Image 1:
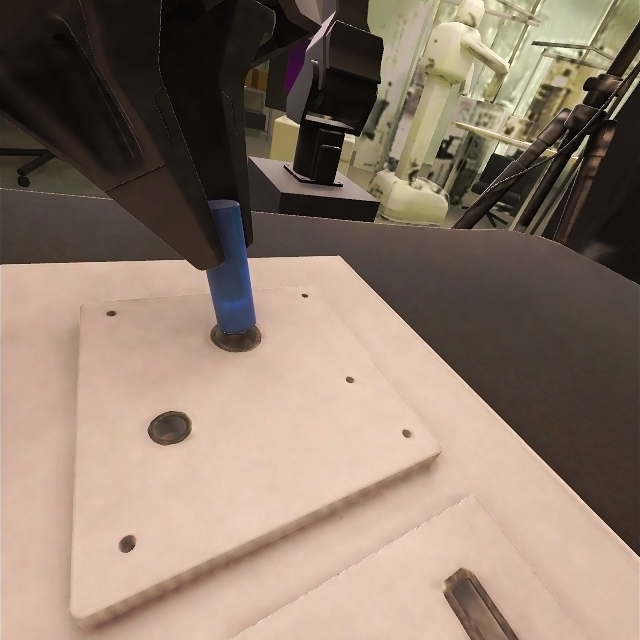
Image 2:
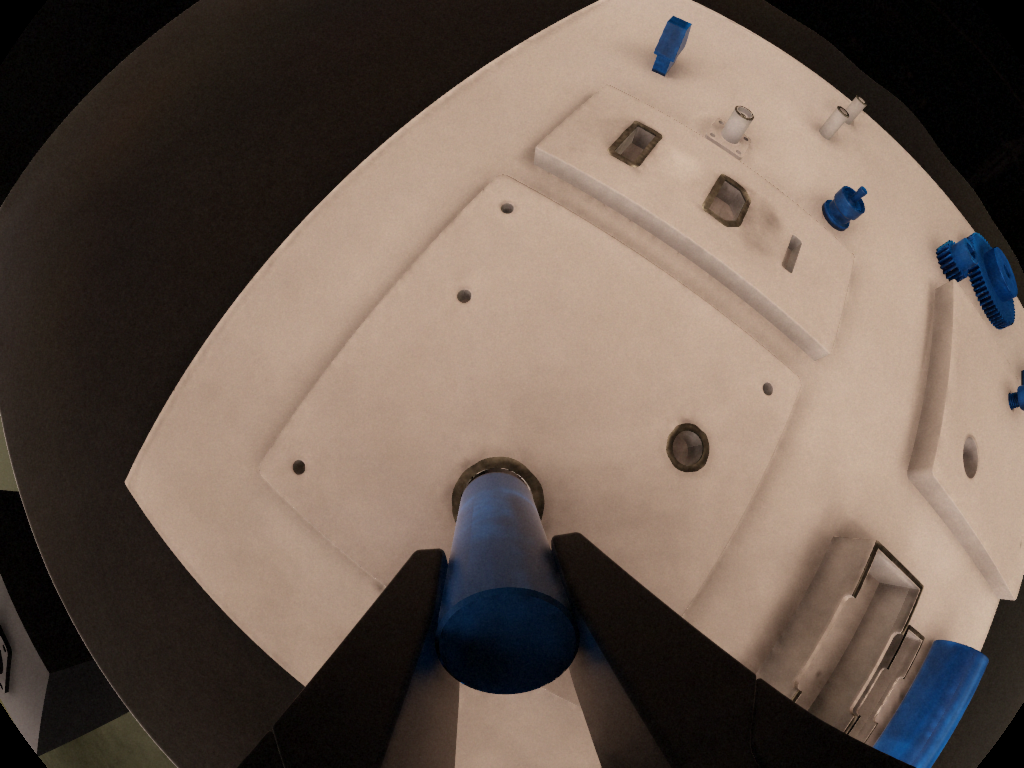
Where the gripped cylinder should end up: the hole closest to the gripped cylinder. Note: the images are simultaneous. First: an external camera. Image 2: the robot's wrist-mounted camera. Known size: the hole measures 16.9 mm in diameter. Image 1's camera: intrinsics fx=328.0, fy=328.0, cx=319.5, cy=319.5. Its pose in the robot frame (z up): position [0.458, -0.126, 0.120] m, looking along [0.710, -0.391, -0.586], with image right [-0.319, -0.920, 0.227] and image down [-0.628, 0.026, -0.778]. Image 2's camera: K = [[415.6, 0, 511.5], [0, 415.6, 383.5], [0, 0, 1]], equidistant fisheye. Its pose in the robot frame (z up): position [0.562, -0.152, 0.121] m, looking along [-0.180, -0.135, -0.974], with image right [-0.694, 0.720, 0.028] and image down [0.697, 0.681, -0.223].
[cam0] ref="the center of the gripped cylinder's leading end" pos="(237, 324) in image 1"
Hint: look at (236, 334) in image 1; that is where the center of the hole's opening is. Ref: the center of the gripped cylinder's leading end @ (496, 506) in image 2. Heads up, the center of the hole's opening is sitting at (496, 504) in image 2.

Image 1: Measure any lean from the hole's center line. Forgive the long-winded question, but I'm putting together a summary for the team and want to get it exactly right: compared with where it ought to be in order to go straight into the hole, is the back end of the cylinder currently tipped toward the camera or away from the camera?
Away

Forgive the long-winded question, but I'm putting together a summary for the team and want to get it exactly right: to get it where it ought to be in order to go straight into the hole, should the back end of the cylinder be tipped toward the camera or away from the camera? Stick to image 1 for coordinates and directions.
Toward

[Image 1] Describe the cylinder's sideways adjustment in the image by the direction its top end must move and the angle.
Right, 14°

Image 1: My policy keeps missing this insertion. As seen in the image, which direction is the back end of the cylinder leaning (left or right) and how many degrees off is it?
Left, 14 degrees
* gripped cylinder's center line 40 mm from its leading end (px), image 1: (220, 230)
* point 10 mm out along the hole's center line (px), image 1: (238, 316)
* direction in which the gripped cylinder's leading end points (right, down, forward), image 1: [0.02, 0.85, 0.53]
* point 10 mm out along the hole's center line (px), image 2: (496, 507)
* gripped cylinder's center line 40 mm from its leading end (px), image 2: (504, 606)
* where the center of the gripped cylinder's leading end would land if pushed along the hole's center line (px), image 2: (497, 504)
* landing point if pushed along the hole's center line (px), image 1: (236, 334)

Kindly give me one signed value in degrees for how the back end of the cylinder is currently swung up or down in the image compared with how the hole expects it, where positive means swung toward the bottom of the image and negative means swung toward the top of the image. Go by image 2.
+15°
